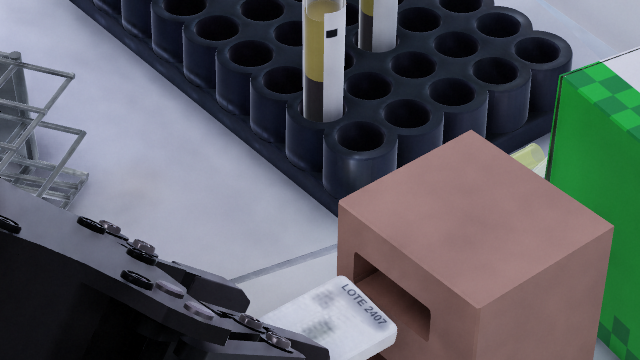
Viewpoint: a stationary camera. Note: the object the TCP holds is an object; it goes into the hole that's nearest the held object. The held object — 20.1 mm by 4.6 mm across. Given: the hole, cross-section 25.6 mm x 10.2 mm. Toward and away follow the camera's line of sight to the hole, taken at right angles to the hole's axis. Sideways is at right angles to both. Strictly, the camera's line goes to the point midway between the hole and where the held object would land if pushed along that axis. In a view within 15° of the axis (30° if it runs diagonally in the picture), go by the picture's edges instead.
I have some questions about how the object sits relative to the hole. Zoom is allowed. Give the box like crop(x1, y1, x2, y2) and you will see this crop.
crop(290, 150, 500, 360)
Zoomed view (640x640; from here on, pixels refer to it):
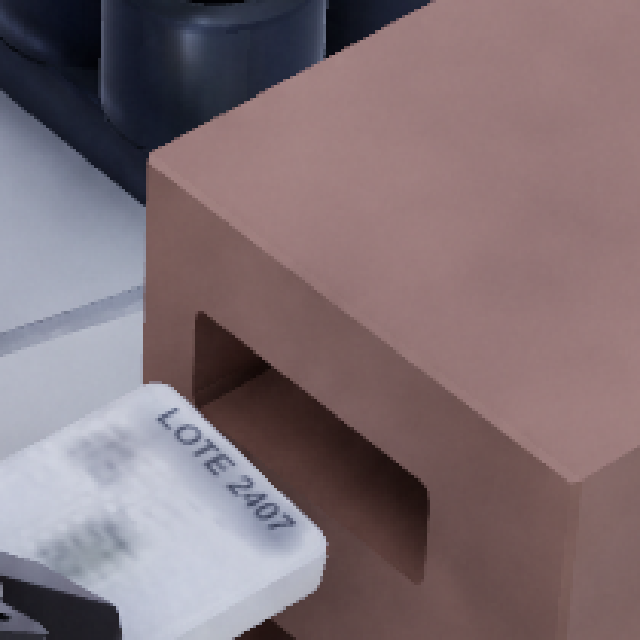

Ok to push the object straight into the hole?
No. Twist the object 8° anticlockwise, as seen from its back end. Then guide it straight in.
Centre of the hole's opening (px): (307, 446)
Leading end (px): (244, 478)
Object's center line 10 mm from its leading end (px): (141, 535)
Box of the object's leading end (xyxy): [153, 372, 339, 585]
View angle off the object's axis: 58°
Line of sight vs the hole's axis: 59°
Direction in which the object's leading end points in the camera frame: [0.76, -0.37, 0.53]

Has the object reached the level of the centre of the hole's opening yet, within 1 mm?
No
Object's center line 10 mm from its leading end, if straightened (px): (141, 538)
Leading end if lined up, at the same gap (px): (248, 480)
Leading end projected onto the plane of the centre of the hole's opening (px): (304, 443)
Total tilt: 2°
